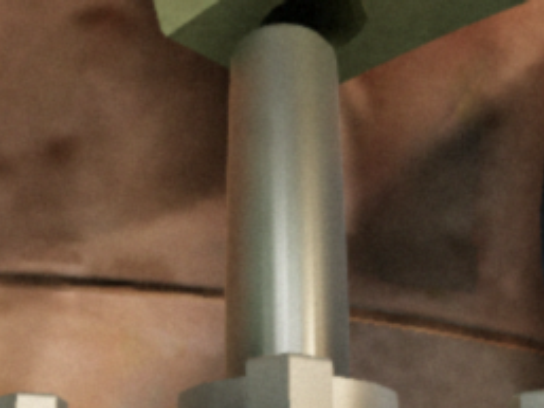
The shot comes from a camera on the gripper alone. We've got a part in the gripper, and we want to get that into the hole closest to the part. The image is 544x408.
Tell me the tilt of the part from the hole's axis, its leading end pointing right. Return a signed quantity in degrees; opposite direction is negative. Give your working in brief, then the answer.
Leading end at (283, 51)
20 mm back along its center line: (286, 282)
If it were straight, that would be at (360, 281)
The difference has a component of 67.6 px left
At about 14.92 px/mm, that's 67.6 / 14.92 = 4.5 mm
Its tail end leans asin(4.5 / 20) = 13° that way, so its leading end points right
Answer: +13
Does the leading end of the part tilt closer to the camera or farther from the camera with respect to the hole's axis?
Farther
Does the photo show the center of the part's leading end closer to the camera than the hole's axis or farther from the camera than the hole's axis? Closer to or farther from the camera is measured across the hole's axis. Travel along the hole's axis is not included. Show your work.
Leading end at (283, 51), hole at (313, 26)
Gap along the axis ≈ 2.6 mm
Pushed straight in, it lands at (274, 28)
Its miss has a component of 9.5 px closer to the camera
Scale that way ≈ 7.16 px/mm
Offset = 9.5 / 7.16 = 1.3 mm
Answer: Closer
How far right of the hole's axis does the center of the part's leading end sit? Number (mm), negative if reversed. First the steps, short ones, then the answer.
Leading end at (283, 51), hole at (313, 26)
Gap along the axis ≈ 2.6 mm
Pushed straight in, it lands at (274, 28)
Its miss has a component of 36.5 px left
Scale that way ≈ 12.65 px/mm
Offset = 36.5 / 12.65 = 2.9 mm
Answer: -2.9
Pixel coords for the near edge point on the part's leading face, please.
(271, 18)
